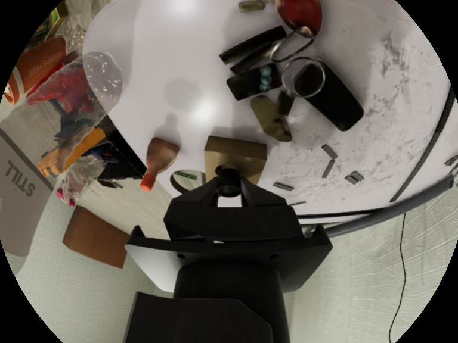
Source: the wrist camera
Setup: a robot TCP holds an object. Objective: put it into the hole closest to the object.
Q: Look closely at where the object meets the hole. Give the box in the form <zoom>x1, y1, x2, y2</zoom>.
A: <zoom>170, 130, 270, 230</zoom>
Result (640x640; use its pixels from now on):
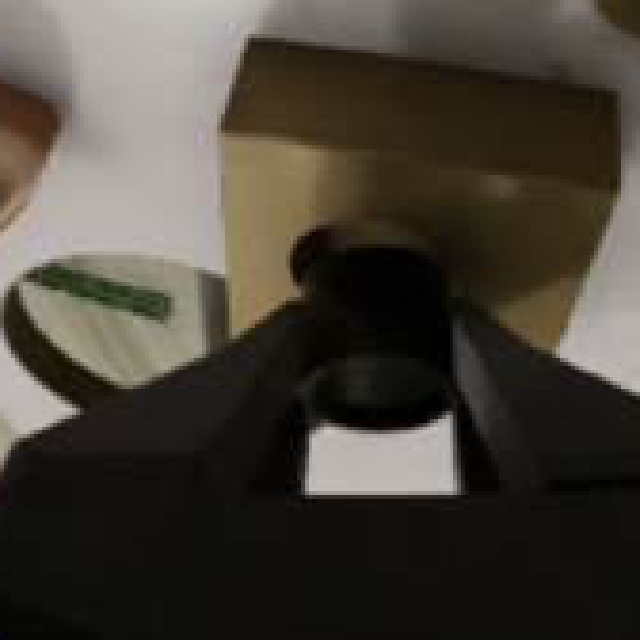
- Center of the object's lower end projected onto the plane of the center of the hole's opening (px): x=380, y=277
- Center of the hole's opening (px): x=370, y=273
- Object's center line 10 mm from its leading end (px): x=379, y=344

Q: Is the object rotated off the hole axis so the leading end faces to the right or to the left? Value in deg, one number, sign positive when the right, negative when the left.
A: -8

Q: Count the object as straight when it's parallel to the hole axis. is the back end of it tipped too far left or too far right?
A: right
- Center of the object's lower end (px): x=378, y=290
